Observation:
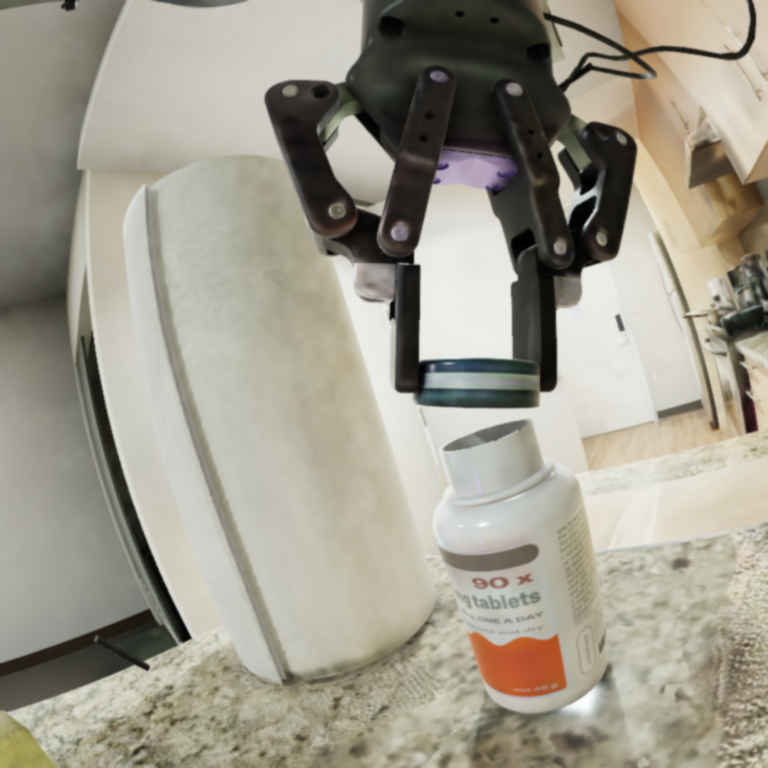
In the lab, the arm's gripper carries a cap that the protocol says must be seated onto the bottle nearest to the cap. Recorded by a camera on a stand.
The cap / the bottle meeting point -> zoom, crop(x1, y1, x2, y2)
crop(360, 360, 560, 560)
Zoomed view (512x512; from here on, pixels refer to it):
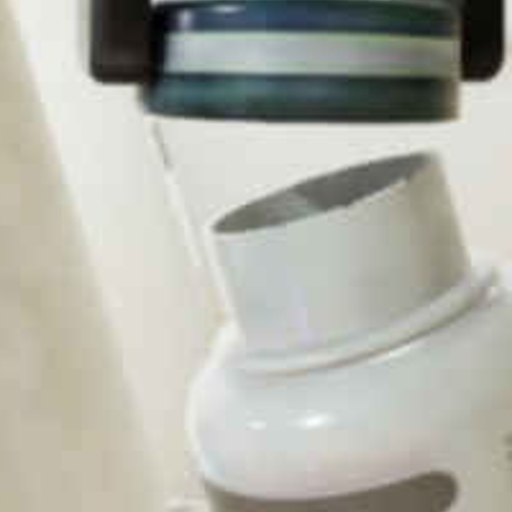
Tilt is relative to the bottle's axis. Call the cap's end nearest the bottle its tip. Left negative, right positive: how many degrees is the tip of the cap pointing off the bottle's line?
-20°
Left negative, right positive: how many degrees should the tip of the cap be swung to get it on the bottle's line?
20°
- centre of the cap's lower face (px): (297, 117)
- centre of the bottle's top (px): (320, 192)
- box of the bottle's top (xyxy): [201, 150, 441, 237]
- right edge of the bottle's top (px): (439, 152)
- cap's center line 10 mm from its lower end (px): (298, 35)
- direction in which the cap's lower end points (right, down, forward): [-0.02, 1.00, -0.02]
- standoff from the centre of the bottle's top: 1.0 cm
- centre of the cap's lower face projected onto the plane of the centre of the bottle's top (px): (321, 194)
